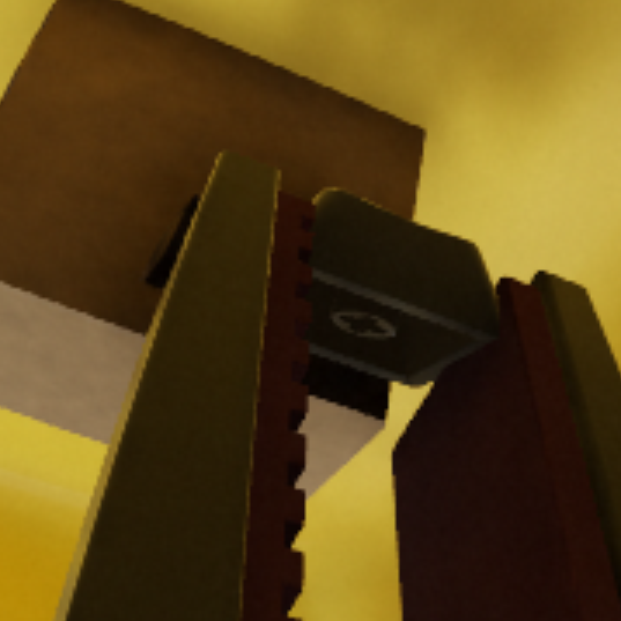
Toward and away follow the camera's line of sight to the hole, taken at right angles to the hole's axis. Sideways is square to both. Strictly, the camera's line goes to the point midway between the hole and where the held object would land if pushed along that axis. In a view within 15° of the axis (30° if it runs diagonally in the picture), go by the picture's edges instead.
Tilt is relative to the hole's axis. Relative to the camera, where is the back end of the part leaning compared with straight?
Toward the camera
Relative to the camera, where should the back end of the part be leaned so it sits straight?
Away from the camera
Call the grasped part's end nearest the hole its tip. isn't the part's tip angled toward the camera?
no
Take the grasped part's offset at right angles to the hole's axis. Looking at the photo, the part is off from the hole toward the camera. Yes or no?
Yes
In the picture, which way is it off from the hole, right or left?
right
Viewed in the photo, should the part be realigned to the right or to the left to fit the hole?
Left
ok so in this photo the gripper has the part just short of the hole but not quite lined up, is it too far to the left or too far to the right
too far to the right
